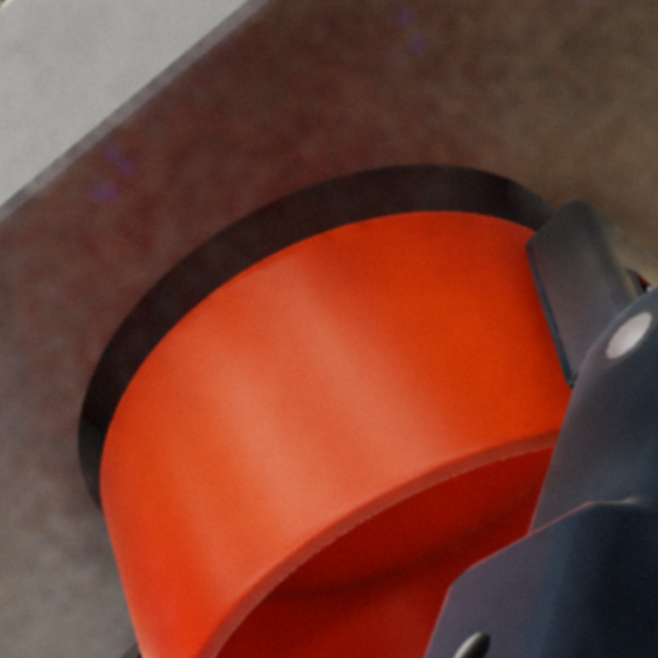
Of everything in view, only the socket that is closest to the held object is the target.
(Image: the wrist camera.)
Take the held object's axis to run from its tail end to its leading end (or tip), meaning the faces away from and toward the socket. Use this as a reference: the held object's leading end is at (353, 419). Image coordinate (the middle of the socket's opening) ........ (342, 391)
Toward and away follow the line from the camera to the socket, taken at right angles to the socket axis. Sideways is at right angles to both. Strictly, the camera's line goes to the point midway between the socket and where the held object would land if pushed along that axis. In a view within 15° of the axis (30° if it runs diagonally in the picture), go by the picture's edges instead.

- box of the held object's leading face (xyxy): [100, 202, 591, 589]
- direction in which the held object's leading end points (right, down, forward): [-0.30, -0.67, 0.68]
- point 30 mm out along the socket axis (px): (456, 596)
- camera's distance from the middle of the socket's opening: 15.3 cm
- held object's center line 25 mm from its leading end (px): (444, 590)
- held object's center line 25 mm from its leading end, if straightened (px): (448, 591)
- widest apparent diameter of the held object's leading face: 529 px
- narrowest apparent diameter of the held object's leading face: 336 px
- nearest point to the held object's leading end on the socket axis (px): (354, 413)

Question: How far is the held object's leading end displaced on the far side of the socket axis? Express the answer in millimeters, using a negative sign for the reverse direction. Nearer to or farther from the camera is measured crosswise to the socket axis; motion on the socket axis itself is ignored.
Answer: 0.9

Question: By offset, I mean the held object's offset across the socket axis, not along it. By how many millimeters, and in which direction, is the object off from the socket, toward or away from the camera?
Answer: 0.9 mm away from the camera
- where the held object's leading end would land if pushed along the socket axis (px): (342, 398)

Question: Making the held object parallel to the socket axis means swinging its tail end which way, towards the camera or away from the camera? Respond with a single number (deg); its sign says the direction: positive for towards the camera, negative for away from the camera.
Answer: -1

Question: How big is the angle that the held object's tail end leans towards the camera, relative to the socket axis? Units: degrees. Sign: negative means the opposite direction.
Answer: 1
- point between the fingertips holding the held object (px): (404, 489)
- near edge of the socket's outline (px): (245, 214)
